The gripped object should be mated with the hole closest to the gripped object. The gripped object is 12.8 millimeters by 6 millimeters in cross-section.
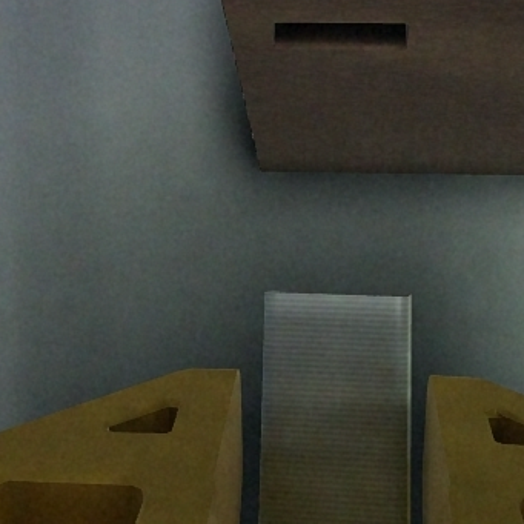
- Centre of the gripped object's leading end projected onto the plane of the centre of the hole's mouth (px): (340, 38)
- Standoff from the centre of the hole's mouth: 25.2 mm
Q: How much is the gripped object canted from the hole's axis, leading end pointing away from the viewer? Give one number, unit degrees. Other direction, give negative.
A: -12
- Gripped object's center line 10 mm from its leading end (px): (336, 408)
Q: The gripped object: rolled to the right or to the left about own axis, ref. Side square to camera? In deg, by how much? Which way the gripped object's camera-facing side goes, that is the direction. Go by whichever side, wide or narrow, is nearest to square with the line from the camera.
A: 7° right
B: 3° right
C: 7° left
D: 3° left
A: C
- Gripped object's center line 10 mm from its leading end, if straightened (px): (337, 409)
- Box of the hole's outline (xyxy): [270, 22, 410, 50]
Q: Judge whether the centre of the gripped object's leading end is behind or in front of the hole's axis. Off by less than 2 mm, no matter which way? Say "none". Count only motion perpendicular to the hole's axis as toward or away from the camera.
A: none
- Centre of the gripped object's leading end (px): (338, 293)
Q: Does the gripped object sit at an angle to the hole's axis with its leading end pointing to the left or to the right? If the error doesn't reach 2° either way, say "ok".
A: ok
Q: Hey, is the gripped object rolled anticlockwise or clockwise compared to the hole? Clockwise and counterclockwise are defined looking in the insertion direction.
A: Anticlockwise
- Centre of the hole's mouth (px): (339, 36)
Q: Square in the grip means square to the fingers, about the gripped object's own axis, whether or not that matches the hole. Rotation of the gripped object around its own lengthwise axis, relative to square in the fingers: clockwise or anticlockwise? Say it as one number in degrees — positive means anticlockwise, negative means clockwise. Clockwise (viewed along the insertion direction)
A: +7
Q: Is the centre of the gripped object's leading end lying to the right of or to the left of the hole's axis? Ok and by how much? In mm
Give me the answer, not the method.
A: 0.0 mm
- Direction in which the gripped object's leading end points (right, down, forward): [0.03, -0.98, 0.20]
